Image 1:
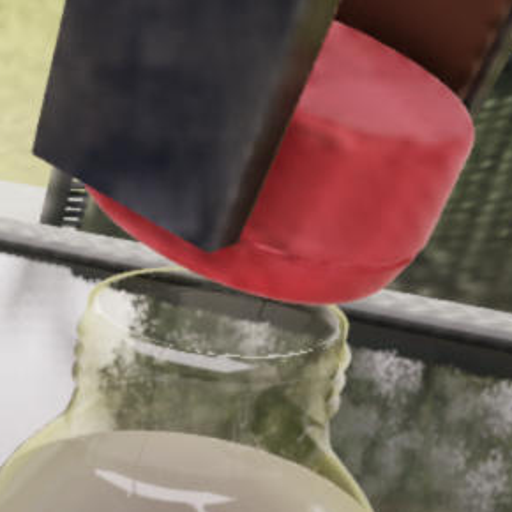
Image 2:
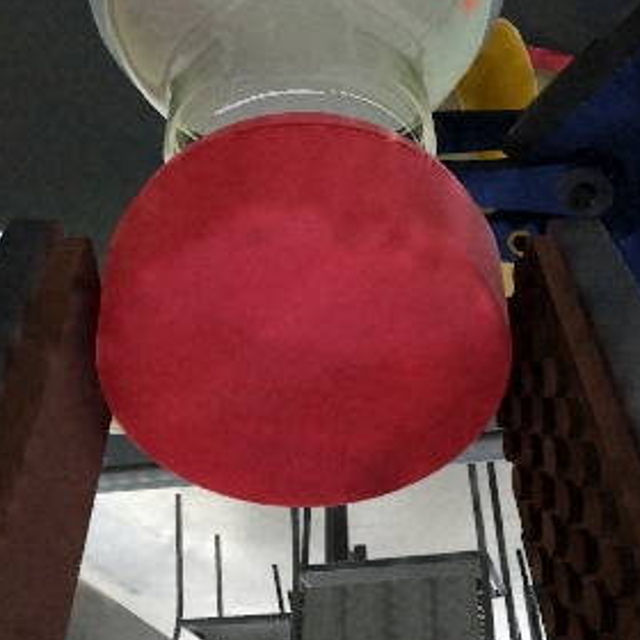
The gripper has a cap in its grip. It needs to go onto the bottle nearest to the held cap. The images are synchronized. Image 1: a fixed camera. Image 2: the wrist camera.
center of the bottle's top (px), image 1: [215, 308]
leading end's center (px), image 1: [229, 213]
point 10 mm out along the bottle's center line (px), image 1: [230, 223]
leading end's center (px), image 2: [301, 264]
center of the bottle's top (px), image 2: [299, 184]
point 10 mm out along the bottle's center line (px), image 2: [301, 255]
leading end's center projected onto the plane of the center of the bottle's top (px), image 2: [300, 186]
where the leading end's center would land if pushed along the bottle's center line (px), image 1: [213, 308]

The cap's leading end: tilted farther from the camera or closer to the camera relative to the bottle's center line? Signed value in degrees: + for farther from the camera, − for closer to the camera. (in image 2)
+18

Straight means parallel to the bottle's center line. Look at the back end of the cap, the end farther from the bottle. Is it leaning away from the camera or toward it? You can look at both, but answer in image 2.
Toward it
